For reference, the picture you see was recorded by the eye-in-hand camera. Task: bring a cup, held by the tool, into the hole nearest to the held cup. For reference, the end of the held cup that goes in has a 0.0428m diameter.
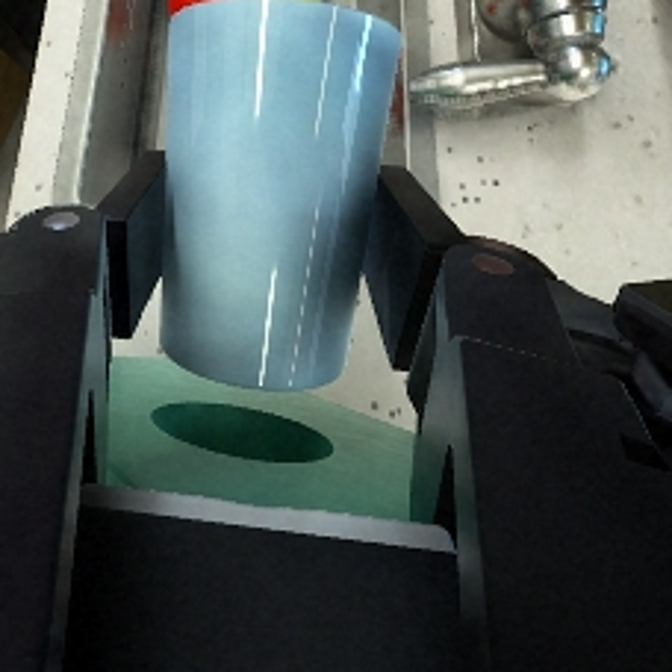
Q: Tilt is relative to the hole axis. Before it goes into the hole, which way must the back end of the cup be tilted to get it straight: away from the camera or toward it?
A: The back end must be tilted 13° away from the camera.
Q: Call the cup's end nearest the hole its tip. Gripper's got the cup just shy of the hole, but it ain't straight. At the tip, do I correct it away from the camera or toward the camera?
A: Toward
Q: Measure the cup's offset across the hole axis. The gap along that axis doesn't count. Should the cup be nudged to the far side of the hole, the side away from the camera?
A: Yes
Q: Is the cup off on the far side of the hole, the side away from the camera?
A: No
